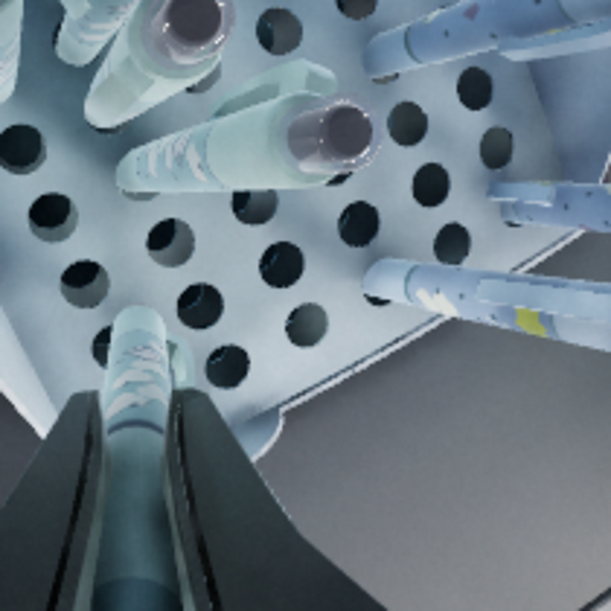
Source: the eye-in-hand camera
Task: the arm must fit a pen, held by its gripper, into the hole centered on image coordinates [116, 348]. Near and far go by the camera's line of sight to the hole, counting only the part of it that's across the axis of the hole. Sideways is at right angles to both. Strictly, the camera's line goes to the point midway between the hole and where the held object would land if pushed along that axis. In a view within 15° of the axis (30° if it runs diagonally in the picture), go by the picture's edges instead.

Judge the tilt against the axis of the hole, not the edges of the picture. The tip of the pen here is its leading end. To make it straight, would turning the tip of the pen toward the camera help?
Yes
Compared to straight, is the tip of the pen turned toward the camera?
No
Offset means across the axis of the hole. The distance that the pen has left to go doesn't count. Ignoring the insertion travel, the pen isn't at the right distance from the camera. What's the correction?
Move it farther from the camera.
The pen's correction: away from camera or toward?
Away from the camera.
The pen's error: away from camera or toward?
Toward the camera.
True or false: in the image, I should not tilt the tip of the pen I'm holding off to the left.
False
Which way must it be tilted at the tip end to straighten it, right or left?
left
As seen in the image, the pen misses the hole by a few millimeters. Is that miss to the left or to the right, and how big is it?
To the right, 7.7 mm
